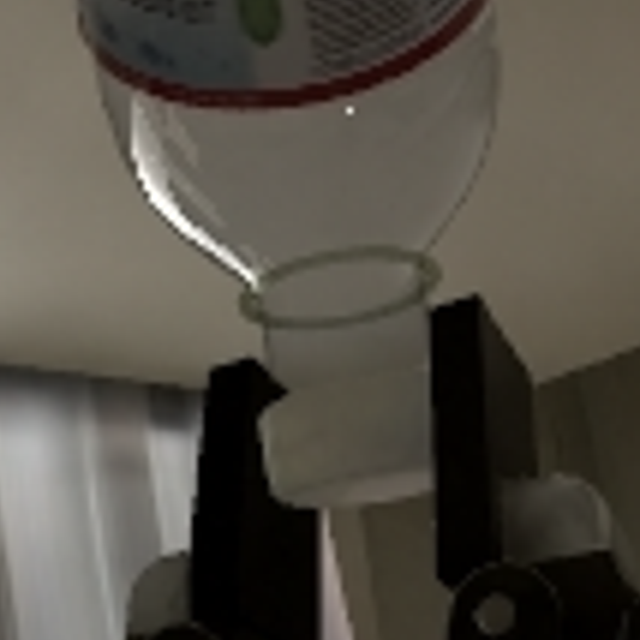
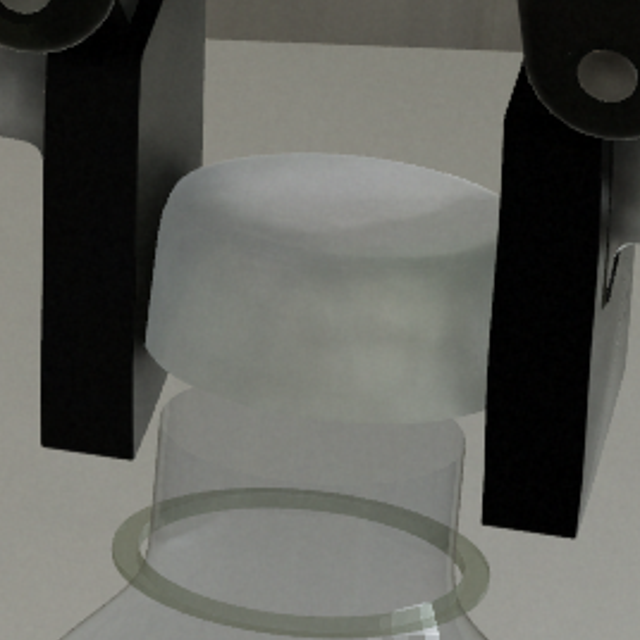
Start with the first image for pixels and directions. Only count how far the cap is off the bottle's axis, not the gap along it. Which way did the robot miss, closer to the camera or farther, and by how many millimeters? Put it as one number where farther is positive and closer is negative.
+3.1 mm
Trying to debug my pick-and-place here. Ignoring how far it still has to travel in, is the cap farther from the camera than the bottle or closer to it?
Farther
